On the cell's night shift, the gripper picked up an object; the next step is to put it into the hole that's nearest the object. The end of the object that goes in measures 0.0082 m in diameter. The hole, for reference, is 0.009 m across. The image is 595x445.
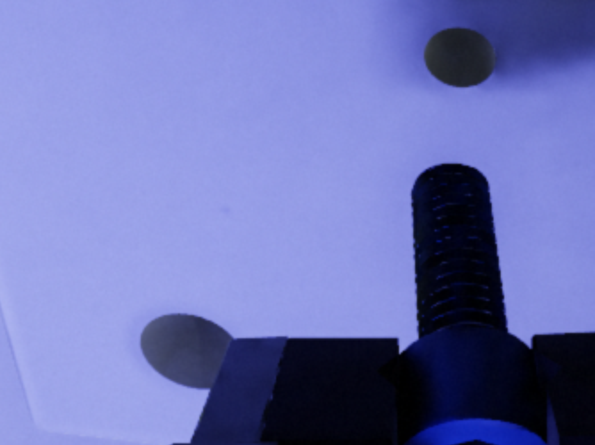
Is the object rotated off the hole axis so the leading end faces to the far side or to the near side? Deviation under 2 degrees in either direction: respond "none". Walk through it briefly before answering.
Leading end at (449, 186)
20 mm back along its center line: (463, 368)
If it were straight, that would be at (431, 352)
The difference has a component of 14.0 px to the far side
At about 7.93 px/mm, that's 14.0 / 7.93 = 1.8 mm
Its tail end leans asin(1.8 / 20) = 5° that way, so its leading end points to the near side
Answer: Near side
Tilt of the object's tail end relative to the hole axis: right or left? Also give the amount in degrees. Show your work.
Leading end at (449, 186)
20 mm back along its center line: (463, 368)
If it were straight, that would be at (431, 352)
The difference has a component of 34.7 px right
At about 11.56 px/mm, that's 34.7 / 11.56 = 3.0 mm
Its tail end leans asin(3.0 / 20) = 9° that way, so its leading end points left
Answer: Right, 9 degrees
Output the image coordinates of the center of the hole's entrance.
(459, 58)
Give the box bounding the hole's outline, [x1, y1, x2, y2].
[424, 28, 495, 87]
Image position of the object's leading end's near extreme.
(453, 158)
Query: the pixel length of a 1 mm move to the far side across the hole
6.5
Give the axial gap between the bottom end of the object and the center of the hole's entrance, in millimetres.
22.6 mm
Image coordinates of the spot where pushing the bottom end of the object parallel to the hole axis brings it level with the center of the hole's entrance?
(464, 58)
